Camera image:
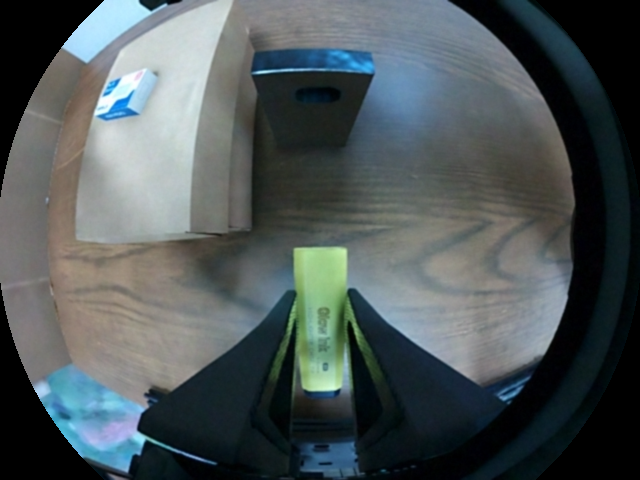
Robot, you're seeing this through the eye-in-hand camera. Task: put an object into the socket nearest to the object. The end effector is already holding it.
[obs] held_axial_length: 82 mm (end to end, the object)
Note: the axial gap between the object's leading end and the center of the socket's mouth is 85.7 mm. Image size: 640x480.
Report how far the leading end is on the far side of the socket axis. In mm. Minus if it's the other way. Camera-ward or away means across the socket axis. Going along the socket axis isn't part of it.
-8

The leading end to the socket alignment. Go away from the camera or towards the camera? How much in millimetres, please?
8 mm away
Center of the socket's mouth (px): (318, 95)
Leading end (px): (320, 248)
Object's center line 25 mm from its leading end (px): (320, 301)
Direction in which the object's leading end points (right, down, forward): [-0.01, -1.00, -0.04]
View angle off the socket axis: 54°
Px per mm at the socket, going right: 1.8
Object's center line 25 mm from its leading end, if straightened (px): (321, 301)
